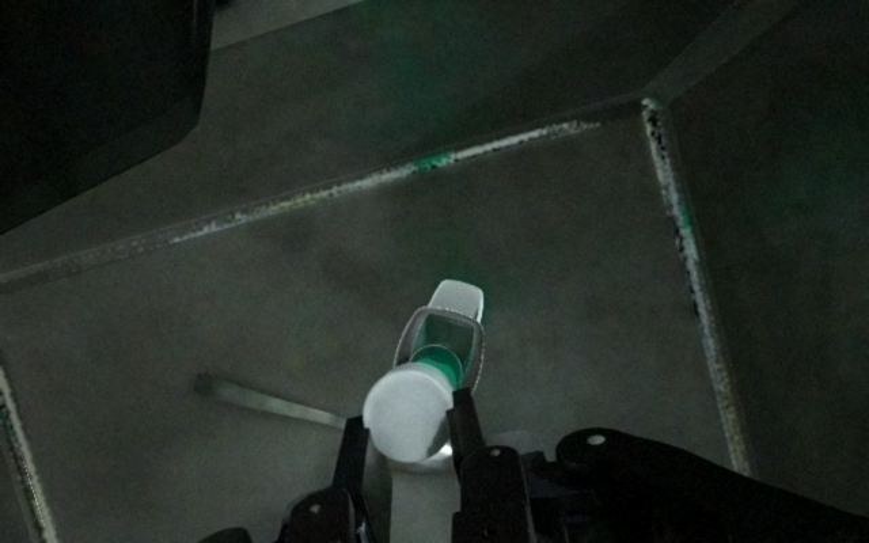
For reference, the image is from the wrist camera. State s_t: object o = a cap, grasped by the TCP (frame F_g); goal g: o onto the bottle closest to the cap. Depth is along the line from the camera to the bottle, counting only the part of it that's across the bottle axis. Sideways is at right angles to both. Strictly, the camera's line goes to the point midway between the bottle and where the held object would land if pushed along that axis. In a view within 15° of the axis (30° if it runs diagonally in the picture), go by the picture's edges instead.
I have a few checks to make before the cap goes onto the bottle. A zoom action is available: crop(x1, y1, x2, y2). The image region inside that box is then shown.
crop(320, 240, 520, 440)
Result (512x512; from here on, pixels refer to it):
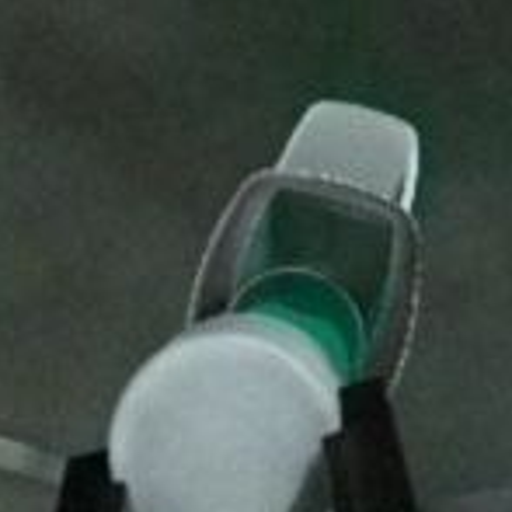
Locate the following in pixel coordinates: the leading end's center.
(244, 421)
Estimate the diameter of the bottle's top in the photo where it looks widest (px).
147 px
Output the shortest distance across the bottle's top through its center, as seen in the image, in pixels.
141 px
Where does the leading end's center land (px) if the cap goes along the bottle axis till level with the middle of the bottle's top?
(287, 315)
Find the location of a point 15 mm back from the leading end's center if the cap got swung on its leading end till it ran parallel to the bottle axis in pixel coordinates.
(225, 466)
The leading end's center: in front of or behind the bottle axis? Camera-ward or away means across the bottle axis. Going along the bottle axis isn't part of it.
in front
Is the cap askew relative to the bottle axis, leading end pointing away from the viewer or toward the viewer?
away
